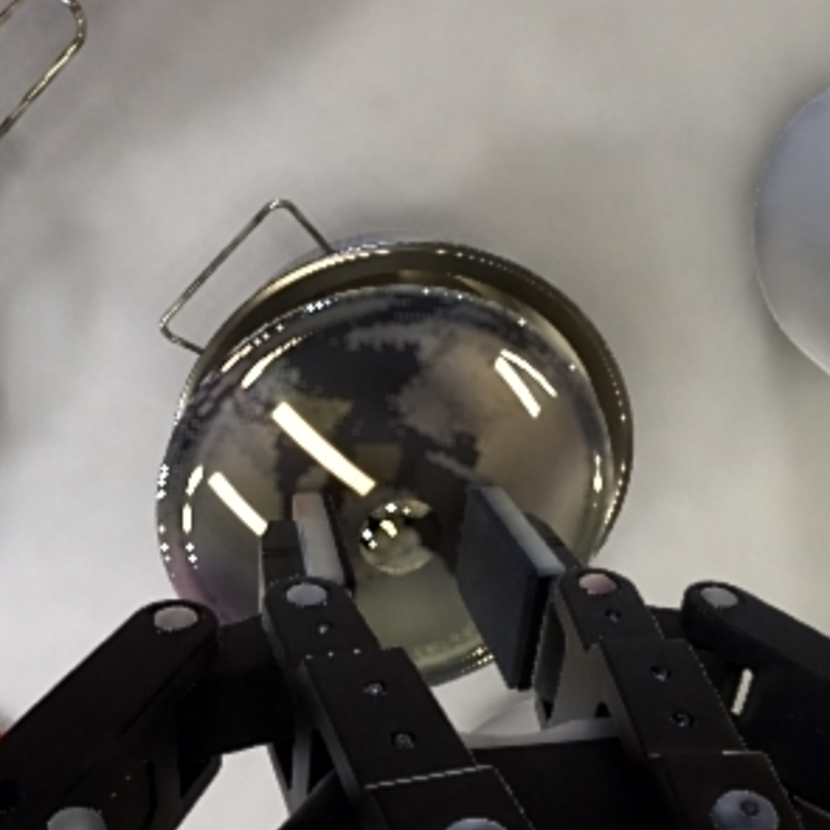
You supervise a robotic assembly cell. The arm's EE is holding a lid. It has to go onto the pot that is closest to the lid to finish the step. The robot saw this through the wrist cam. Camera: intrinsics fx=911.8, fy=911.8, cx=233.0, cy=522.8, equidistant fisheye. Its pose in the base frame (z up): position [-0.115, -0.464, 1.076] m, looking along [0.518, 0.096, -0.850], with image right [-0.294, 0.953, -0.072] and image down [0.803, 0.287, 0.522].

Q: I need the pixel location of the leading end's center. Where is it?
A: [392, 513]
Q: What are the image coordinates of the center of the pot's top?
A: [407, 472]
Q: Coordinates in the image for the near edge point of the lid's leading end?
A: [349, 290]
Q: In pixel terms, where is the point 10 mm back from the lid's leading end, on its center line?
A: [402, 539]
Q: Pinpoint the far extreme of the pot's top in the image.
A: [435, 653]
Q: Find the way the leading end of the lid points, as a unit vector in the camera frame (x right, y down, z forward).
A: [-0.04, -0.50, 0.87]
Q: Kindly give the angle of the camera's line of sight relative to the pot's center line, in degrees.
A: 29°
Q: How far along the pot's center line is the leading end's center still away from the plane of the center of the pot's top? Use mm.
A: 14.3 mm
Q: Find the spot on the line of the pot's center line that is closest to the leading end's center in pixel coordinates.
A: [414, 506]
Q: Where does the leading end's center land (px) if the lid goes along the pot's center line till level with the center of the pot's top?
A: [386, 478]
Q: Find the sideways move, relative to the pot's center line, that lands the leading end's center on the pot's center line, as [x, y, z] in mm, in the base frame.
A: [-2.8, 3.5, 0.0]
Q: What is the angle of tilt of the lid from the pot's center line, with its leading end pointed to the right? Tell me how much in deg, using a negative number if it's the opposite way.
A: -6
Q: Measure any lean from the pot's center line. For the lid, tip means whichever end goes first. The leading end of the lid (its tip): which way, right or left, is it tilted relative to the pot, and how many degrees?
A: Left, 6°
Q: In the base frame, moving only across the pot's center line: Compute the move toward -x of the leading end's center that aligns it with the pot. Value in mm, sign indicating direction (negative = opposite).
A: +2.8
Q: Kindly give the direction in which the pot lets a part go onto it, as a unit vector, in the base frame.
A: [0.00, 0.00, -1.00]
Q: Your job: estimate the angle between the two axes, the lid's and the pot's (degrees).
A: 6°
